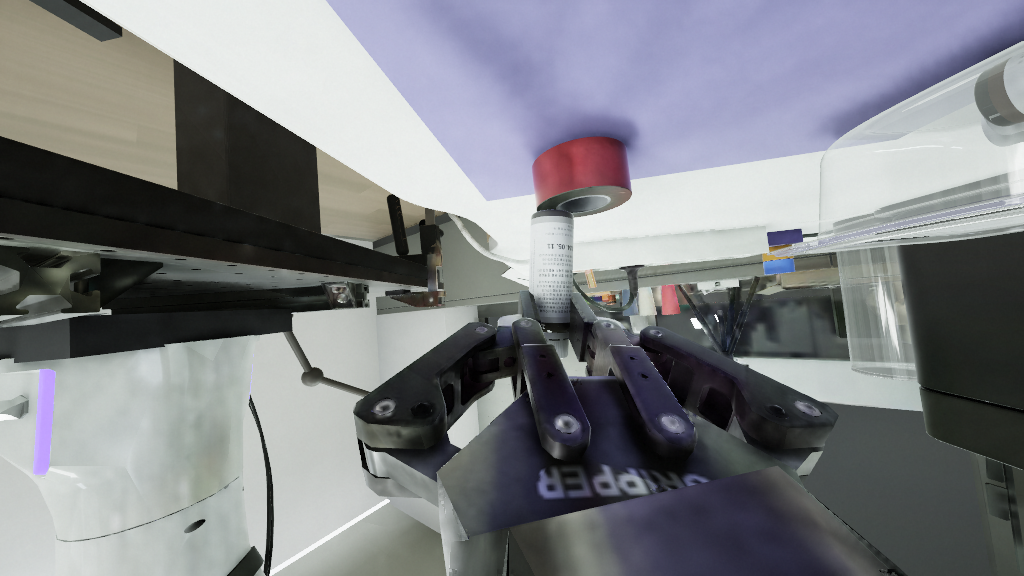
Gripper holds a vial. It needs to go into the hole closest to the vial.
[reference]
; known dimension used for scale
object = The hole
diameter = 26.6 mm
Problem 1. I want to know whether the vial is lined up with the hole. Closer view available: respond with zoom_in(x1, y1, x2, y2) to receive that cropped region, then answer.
zoom_in(440, 170, 630, 360)
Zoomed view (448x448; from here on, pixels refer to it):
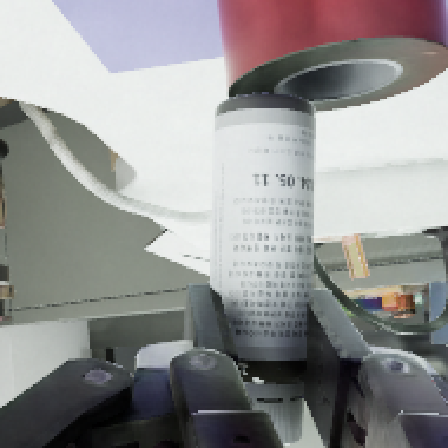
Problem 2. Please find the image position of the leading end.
[264, 105]
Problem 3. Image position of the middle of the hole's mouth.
[337, 82]
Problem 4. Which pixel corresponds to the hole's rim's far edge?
[336, 98]
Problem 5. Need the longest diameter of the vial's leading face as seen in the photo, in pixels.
100
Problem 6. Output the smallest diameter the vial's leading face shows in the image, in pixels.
26
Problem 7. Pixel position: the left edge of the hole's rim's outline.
[280, 91]
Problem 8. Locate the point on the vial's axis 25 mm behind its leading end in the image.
[262, 210]
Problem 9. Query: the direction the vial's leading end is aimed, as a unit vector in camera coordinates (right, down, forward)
[0.03, -1.00, 0.02]
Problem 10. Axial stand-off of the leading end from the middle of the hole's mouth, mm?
4 mm
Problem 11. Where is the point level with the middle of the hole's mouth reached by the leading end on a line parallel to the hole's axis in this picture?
[263, 88]
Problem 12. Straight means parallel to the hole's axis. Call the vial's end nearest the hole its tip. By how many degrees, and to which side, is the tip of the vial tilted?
7° to the right
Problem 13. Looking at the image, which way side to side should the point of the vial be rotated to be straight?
Left
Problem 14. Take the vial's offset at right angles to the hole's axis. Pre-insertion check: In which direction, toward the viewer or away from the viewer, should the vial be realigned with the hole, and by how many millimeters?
Away from the viewer, 4 mm
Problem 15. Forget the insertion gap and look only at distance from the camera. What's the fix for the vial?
Move it away from the camera.
